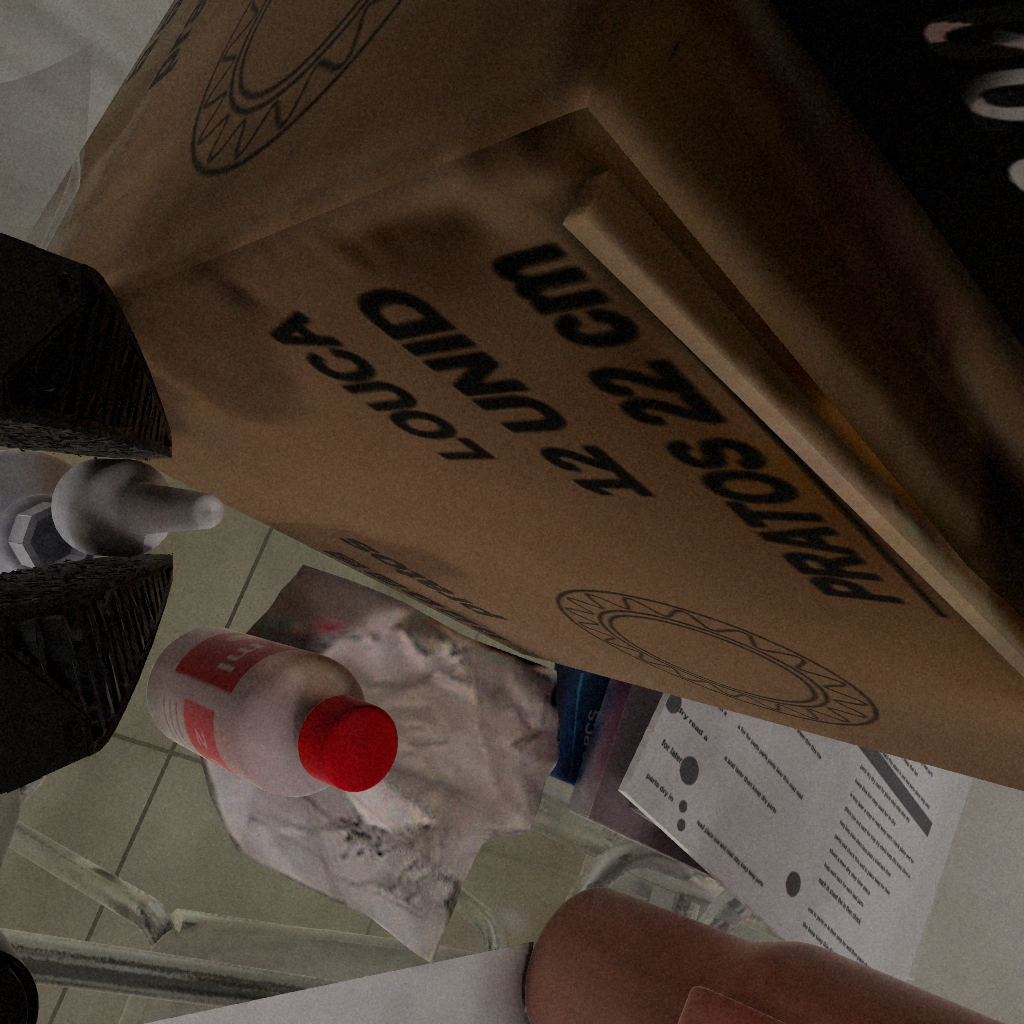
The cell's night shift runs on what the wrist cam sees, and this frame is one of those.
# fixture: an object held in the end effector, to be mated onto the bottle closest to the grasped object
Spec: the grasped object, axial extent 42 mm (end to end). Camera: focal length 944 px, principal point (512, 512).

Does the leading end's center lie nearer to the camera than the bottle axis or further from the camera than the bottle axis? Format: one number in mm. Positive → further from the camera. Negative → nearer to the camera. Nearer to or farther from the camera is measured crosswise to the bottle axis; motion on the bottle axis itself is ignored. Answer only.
4

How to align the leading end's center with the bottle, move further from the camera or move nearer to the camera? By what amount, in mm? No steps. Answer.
Nearer, 4 mm

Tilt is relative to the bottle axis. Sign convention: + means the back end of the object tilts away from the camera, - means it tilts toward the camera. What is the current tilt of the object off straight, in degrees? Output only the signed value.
+7
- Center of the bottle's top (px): (62, 539)
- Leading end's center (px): (98, 507)
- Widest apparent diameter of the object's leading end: 97 px
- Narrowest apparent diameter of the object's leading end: 95 px
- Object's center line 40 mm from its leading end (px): (203, 510)
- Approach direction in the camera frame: [-0.65, -0.03, 0.76]
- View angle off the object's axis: 25 deg
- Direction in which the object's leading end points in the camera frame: [-0.75, -0.02, 0.66]
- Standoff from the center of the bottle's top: 6 mm
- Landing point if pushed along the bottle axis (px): (89, 506)
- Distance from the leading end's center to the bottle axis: 9 mm
